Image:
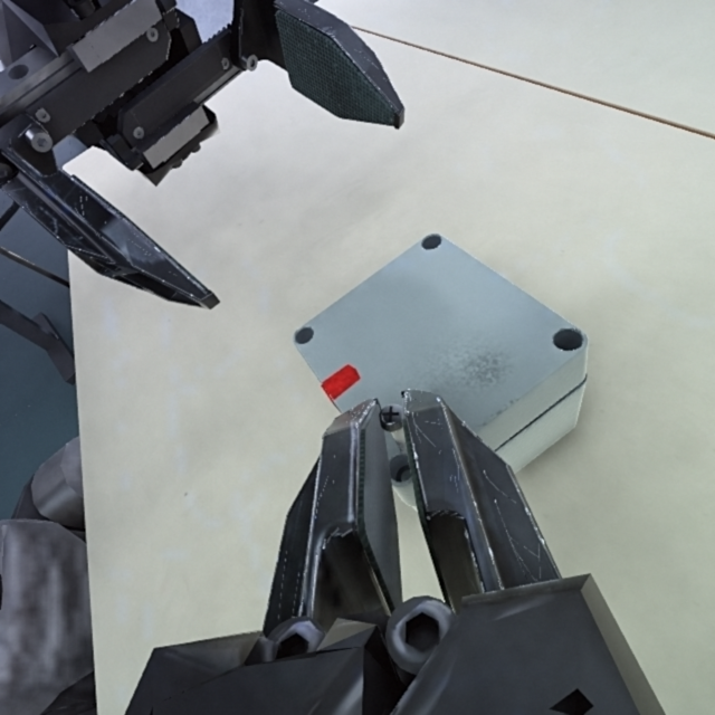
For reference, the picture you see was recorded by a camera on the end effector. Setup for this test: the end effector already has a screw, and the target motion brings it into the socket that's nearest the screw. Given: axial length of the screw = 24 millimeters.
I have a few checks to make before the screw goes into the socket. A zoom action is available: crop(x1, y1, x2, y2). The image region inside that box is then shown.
crop(340, 400, 460, 520)
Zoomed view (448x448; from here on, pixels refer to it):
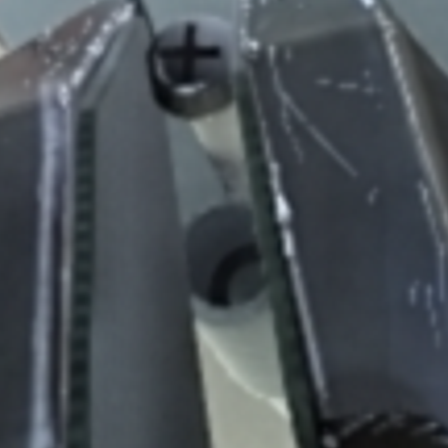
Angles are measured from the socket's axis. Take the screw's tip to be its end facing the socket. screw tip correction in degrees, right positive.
4
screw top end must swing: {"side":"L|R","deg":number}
{"side":"L","deg":4}
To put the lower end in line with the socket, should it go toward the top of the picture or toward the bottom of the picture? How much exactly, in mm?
4 mm down
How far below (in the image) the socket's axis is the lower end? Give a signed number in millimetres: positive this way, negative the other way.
-4
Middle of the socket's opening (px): (227, 253)
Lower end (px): (254, 187)
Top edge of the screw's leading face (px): (252, 161)
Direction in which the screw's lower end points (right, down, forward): [0.27, 0.54, 0.79]
